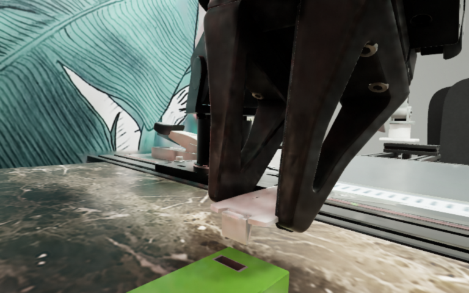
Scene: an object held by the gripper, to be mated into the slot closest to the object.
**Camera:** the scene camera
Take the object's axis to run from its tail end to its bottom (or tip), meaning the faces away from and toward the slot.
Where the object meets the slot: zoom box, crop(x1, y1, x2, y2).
crop(170, 173, 290, 293)
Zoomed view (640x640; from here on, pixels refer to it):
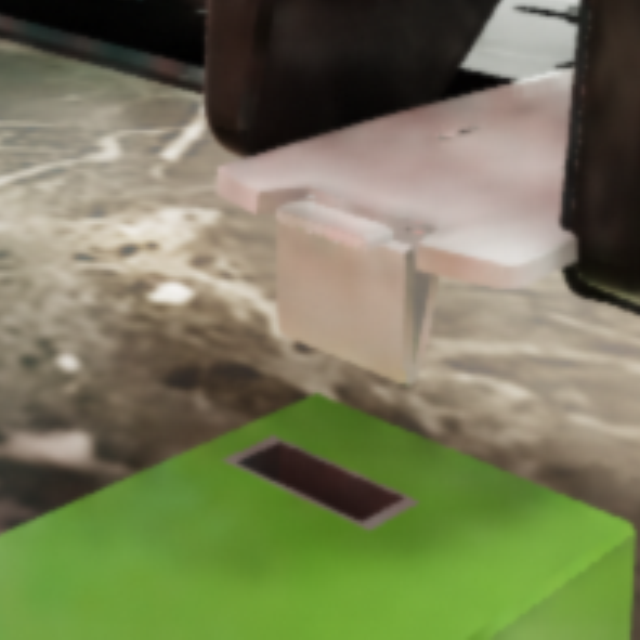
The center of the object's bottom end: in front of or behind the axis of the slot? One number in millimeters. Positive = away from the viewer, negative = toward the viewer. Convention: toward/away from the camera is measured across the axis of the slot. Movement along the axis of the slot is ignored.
-6
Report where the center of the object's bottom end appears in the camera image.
(347, 357)
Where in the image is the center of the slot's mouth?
(318, 480)
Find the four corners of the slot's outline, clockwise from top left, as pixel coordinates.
(236, 462), (279, 441), (404, 498), (361, 522)
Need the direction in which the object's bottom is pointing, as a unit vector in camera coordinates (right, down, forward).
[-0.05, 0.99, 0.09]
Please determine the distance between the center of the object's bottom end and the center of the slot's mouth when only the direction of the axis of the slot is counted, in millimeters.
11
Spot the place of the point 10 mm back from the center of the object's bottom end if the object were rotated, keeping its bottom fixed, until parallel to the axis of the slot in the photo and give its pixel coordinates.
(353, 202)
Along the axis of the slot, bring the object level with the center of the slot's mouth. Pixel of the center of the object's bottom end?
(341, 525)
